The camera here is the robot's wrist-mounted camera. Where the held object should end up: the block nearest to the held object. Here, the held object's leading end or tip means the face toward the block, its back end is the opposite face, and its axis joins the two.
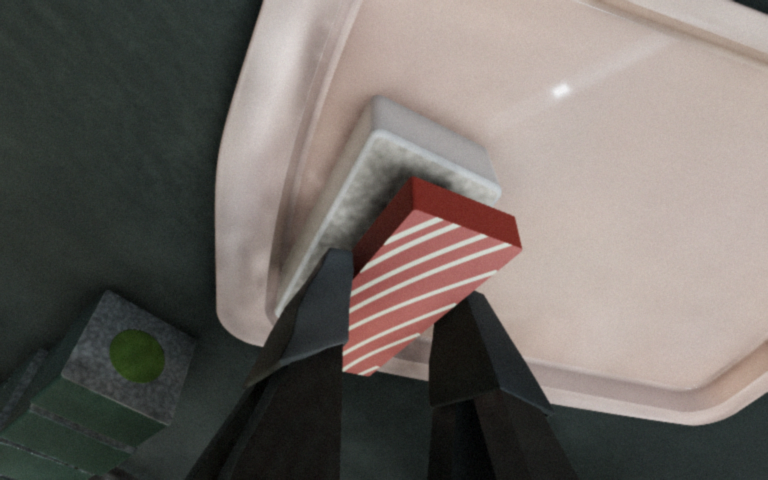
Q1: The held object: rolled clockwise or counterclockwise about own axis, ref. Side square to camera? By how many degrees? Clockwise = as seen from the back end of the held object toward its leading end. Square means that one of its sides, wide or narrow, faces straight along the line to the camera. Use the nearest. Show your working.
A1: Across its leading end, its midline runs from [337, 267] to [430, 294]
Square to the camera, that would run from [332, 282] to [438, 280]
So it's rolled about 29° clockwise
=> Clockwise, 29 degrees

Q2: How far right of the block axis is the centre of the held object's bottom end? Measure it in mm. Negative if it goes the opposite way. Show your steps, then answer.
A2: Leading end at [385, 281], block at [377, 261]
Gap along the axis ≈ 11.5 mm
Pushed straight on, it lands at [384, 252]
Its miss has a component of 7.7 px right
Scale that way ≈ 3.63 px/mm
Offset = 7.7 / 3.63 = 2.1 mm
=> 2.1

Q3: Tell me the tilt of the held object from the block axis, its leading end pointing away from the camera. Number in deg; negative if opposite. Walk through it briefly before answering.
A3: If it were straight, the held object would be seen about 43° from end-on
It's seen about 57° from end-on
Its back end leans 57 - 43 = 14° farther from the camera, so its leading end points closer to the camera
=> -14

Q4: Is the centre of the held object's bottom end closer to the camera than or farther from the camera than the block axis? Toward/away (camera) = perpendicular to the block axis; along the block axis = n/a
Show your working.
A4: Leading end at [385, 281], block at [377, 261]
Gap along the axis ≈ 11.5 mm
Pushed straight on, it lands at [384, 252]
Its miss has a component of 8.4 px closer to the camera
Scale that way ≈ 2.76 px/mm
Offset = 8.4 / 2.76 = 3.0 mm
=> Closer
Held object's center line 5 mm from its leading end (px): [386, 298]
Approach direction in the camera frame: [-0.03, -0.63, 0.78]
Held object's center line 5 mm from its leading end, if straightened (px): [386, 295]
